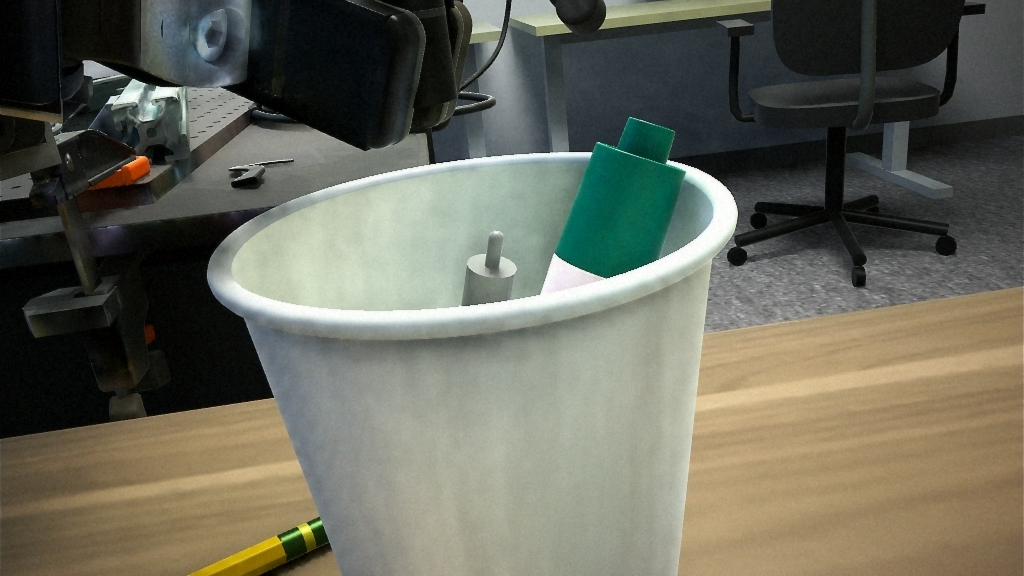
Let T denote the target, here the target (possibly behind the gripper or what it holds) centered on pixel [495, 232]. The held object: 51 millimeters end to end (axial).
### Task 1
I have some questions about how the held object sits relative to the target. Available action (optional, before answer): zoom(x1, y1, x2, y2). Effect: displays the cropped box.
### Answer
zoom(190, 0, 600, 410)
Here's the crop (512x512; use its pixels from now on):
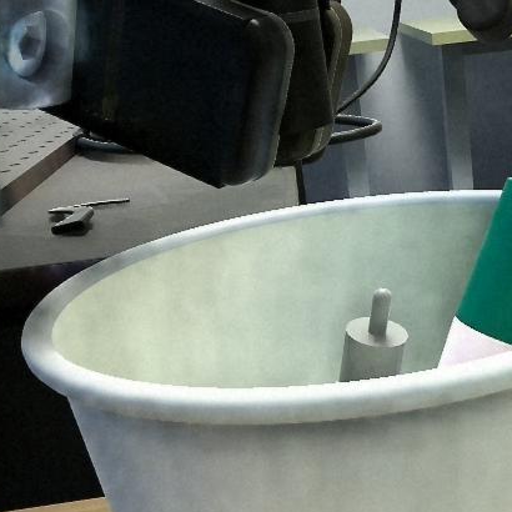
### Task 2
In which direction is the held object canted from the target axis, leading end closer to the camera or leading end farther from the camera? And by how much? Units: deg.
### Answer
farther, 0.7 degrees
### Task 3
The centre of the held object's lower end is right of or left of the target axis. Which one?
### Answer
left
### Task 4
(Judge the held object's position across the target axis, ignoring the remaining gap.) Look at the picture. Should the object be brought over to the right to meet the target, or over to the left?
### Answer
right
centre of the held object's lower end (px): (287, 127)
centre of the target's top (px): (381, 289)
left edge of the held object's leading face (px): (240, 132)
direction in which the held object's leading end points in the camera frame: [0.11, 0.92, 0.37]
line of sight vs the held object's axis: 81.9 degrees
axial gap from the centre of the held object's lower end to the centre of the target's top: 24 mm
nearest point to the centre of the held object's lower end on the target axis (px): (362, 118)
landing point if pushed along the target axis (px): (311, 299)
